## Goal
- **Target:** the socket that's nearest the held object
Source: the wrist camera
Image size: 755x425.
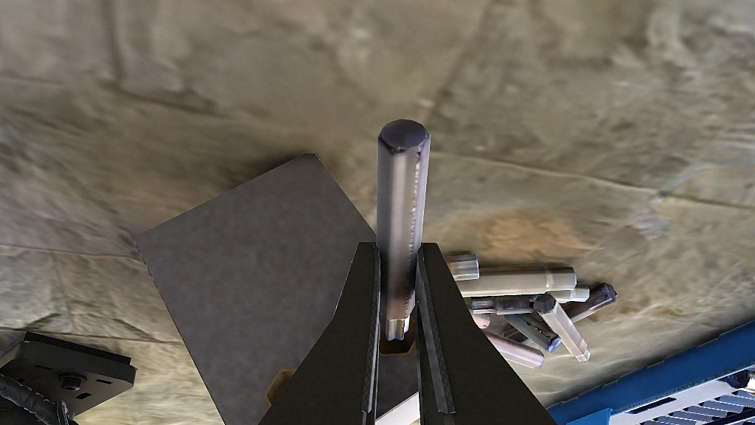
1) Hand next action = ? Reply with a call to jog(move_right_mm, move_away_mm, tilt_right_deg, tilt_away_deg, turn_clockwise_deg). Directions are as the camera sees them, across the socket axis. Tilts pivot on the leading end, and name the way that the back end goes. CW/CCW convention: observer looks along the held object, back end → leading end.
jog(-0.2, 0.1, -1, -9, 0)
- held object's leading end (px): (394, 330)
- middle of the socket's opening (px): (393, 332)
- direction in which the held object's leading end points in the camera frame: [-0.01, 0.68, 0.73]
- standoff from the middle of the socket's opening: 1.4 mm
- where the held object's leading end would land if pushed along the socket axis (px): (394, 332)
